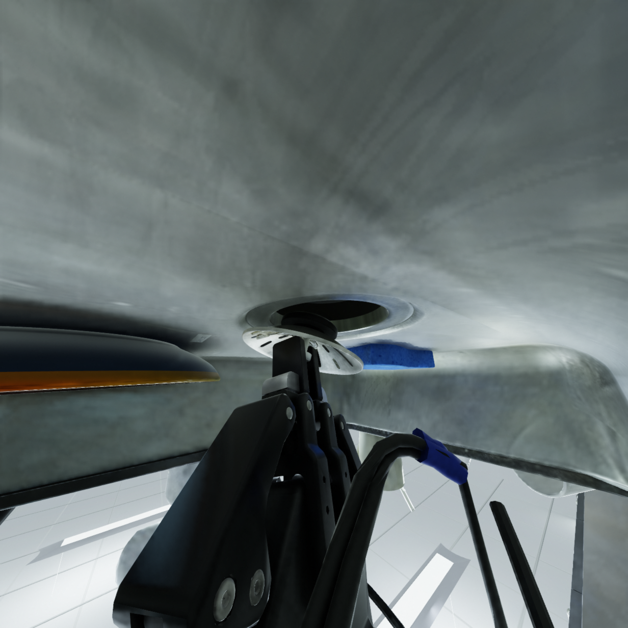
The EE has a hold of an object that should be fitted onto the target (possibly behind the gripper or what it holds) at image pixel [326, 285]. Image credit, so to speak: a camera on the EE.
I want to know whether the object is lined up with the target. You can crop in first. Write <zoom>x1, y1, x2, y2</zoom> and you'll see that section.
<zoom>160, 170, 430, 440</zoom>
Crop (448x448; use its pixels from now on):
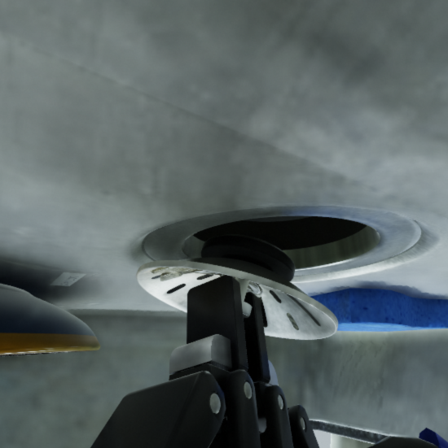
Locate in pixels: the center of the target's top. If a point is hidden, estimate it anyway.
[276, 191]
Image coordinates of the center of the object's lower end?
[250, 253]
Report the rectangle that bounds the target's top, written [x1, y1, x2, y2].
[187, 140, 367, 221]
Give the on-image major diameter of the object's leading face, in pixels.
85
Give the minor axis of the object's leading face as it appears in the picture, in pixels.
34
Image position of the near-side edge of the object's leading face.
[249, 233]
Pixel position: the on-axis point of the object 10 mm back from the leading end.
[244, 273]
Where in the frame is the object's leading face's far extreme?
[250, 268]
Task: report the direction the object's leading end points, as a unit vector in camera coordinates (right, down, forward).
[0.24, -0.87, 0.43]
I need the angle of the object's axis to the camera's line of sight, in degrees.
67
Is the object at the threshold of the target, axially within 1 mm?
no
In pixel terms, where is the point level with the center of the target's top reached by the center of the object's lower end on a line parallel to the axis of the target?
[248, 191]
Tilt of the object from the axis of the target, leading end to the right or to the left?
right
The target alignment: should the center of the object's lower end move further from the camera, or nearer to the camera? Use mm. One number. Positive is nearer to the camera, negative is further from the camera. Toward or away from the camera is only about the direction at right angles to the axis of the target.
-1.2
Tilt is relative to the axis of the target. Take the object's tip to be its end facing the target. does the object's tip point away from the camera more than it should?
yes
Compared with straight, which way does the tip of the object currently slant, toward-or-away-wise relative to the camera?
Away from the camera
